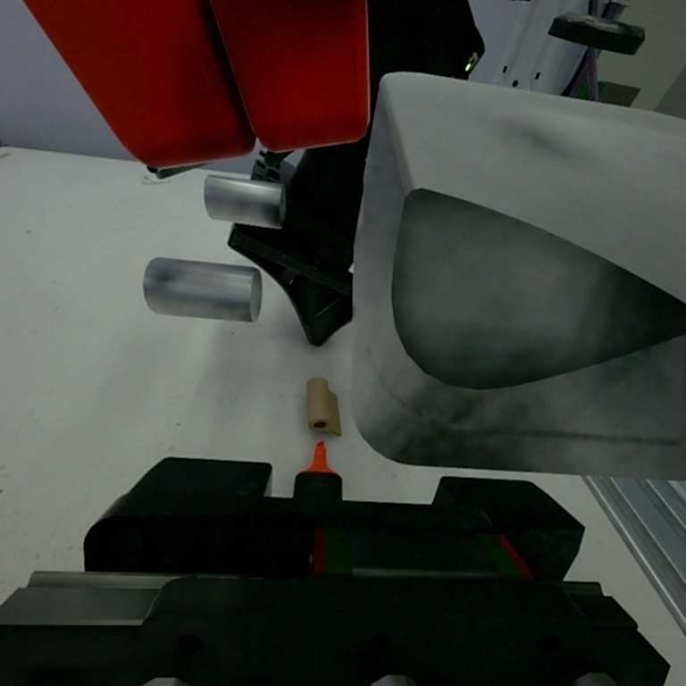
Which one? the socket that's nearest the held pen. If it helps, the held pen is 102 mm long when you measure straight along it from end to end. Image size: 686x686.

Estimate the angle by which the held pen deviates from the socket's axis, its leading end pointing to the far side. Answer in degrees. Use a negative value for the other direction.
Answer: +13.5
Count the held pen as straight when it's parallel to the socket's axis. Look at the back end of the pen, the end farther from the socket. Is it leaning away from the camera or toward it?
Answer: Toward it
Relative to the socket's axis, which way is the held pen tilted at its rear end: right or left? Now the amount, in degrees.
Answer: left, 5.6°
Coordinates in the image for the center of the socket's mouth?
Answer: (320, 425)
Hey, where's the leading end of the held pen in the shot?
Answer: (321, 441)
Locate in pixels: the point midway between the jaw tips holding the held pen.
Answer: (315, 544)
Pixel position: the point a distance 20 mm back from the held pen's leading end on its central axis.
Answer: (319, 468)
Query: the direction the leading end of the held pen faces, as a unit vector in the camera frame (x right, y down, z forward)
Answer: [-0.02, -0.53, 0.85]
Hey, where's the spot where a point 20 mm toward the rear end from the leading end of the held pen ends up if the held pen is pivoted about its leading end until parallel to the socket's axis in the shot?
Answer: (323, 472)
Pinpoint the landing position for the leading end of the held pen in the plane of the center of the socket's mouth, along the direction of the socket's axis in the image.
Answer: (320, 426)
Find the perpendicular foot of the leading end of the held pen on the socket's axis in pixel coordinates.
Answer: (321, 440)
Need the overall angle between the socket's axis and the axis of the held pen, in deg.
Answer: 14.6°
